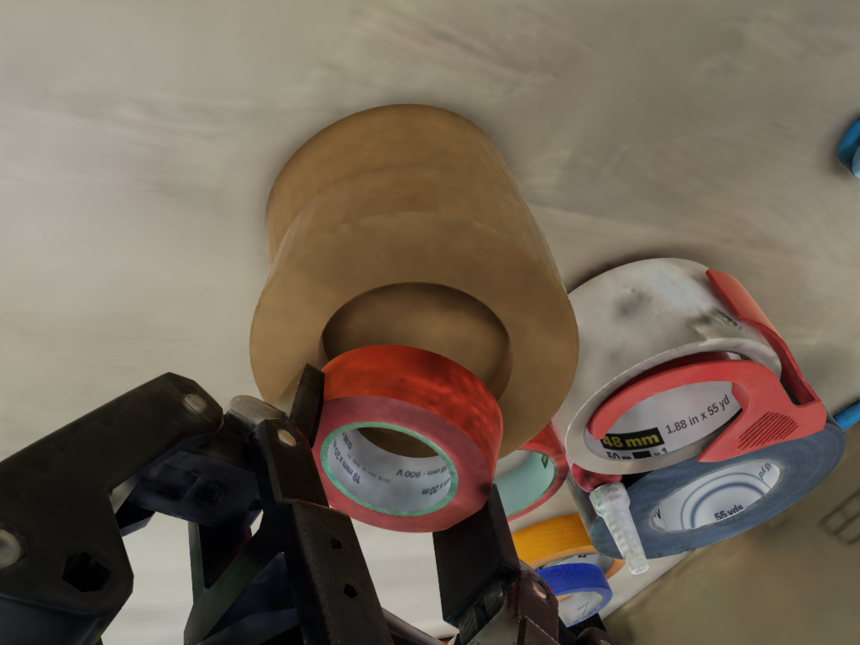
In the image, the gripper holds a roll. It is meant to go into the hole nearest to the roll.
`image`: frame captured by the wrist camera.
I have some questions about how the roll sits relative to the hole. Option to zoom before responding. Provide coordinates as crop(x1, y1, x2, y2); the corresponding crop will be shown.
crop(190, 180, 600, 590)
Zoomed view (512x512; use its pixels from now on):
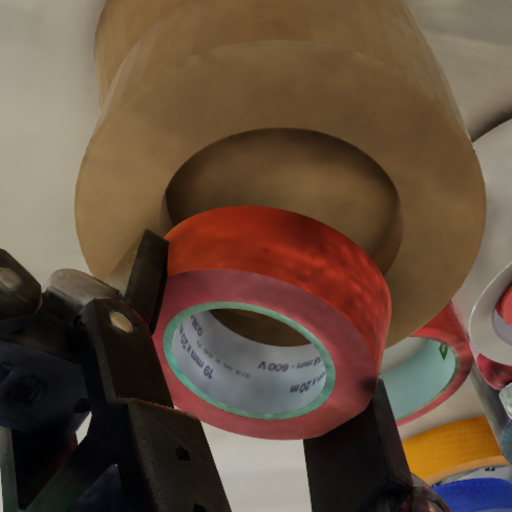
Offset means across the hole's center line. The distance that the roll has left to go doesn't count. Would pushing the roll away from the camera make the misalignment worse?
Yes
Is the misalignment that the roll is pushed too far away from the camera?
Yes
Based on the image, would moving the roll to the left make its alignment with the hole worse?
Yes
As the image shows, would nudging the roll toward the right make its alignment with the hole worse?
No
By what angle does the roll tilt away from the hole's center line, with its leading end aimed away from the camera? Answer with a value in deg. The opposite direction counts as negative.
-5
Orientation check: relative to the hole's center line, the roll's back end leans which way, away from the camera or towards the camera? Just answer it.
Away
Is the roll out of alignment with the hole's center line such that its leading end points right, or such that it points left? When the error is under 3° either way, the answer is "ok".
Right
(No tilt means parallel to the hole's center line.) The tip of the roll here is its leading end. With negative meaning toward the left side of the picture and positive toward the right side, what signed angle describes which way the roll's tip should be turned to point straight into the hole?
-12°
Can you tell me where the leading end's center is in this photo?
[270, 295]
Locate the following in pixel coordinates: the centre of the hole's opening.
[281, 230]
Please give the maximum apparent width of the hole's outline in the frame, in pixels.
245 px
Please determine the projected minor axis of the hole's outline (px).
192 px
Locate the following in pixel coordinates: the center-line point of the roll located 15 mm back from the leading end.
[254, 347]
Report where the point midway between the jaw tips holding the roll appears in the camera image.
[241, 328]
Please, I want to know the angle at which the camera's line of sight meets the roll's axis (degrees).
47°
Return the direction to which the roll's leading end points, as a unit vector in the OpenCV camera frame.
[0.18, -0.60, 0.78]
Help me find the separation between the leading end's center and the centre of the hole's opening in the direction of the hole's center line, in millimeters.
8.6 mm
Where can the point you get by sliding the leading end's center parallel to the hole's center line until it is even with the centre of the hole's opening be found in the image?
[270, 270]
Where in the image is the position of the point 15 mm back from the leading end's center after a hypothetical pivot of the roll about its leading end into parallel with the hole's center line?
[269, 344]
